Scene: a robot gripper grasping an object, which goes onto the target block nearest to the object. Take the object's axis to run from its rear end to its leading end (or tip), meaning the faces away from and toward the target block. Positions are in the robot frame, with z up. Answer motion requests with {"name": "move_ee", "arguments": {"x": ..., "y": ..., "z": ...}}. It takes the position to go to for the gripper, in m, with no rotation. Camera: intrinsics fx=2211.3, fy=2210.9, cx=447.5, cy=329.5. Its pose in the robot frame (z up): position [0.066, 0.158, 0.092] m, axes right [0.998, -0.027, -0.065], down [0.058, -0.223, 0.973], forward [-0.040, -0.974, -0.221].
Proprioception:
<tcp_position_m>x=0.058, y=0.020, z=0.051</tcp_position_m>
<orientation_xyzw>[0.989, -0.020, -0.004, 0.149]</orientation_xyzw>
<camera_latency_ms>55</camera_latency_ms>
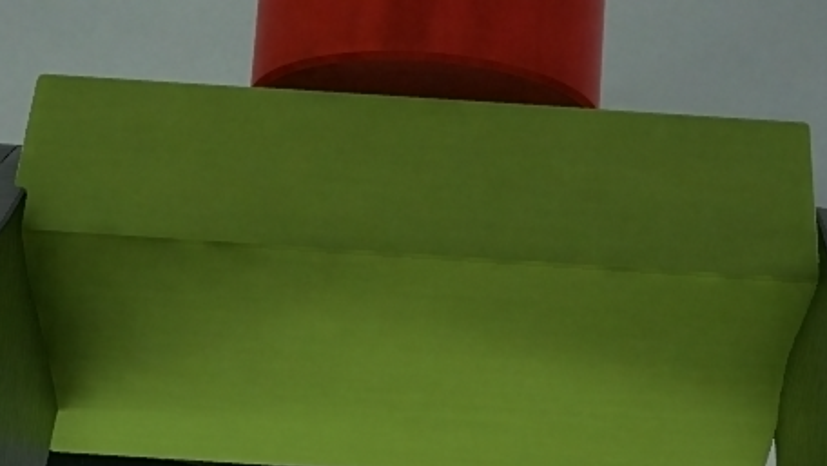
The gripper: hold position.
{"name": "move_ee", "arguments": {"x": 0.058, "y": 0.020, "z": 0.051}}

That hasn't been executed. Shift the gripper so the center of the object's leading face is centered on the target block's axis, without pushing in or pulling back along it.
{"name": "move_ee", "arguments": {"x": 0.058, "y": 0.020, "z": 0.051}}

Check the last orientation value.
[0.989, -0.020, -0.004, 0.149]
